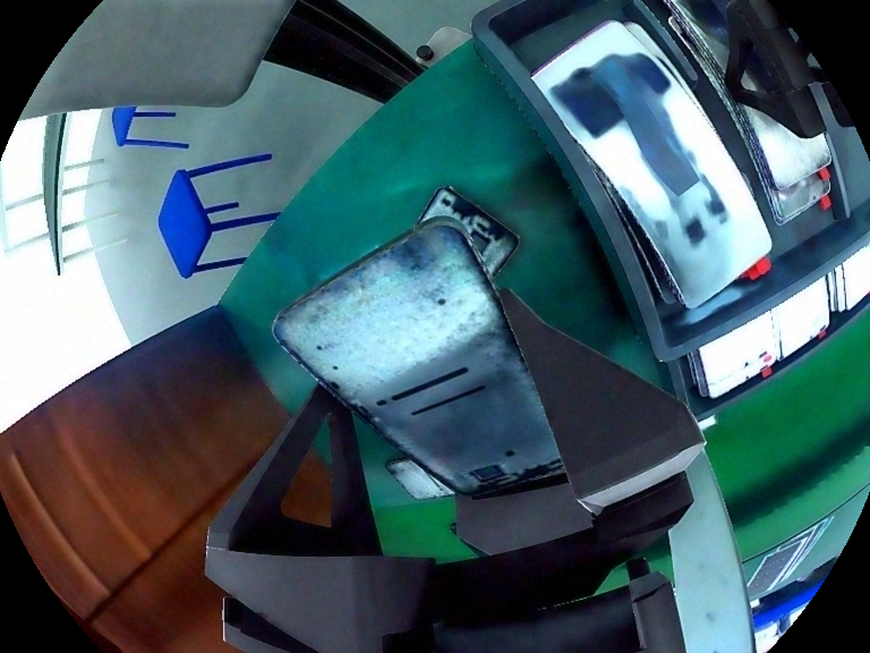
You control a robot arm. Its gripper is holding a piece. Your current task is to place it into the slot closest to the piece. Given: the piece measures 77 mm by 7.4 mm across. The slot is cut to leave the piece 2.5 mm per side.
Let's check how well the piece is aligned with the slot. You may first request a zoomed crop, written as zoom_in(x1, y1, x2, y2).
zoom_in(140, 120, 670, 650)
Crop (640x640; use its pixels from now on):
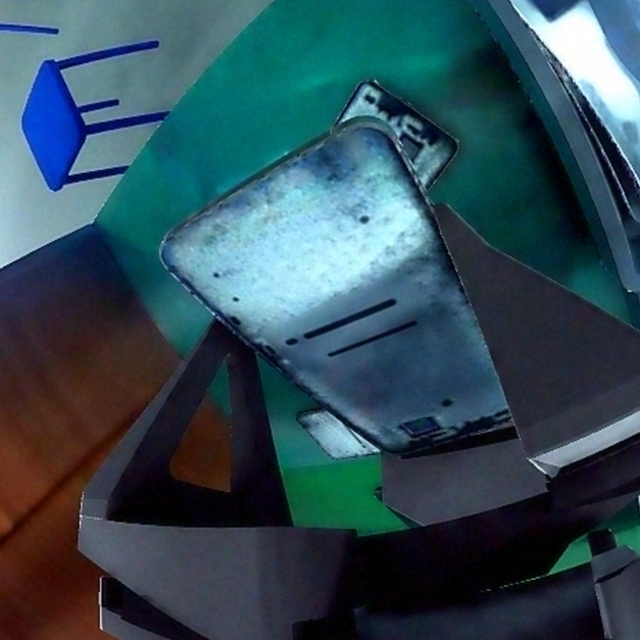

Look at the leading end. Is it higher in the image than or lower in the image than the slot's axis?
Higher

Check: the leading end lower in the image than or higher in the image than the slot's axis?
Higher

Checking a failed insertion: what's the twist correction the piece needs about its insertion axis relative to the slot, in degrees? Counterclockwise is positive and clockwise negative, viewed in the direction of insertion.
-9°

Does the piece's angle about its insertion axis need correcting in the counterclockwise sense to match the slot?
No.

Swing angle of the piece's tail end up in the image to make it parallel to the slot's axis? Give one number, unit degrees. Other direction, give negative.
-16

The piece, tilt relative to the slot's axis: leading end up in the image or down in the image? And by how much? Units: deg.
16° down

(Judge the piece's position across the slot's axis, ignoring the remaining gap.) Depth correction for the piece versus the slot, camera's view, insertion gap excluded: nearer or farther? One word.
nearer

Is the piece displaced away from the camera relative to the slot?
Yes
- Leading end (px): (457, 433)
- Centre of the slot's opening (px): (466, 438)
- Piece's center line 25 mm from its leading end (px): (441, 415)
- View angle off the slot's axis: 22°
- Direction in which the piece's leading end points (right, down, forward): [0.49, 0.69, 0.53]
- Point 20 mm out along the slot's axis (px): (451, 435)
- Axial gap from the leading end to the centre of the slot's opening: 8.3 mm
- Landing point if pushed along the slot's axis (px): (463, 434)
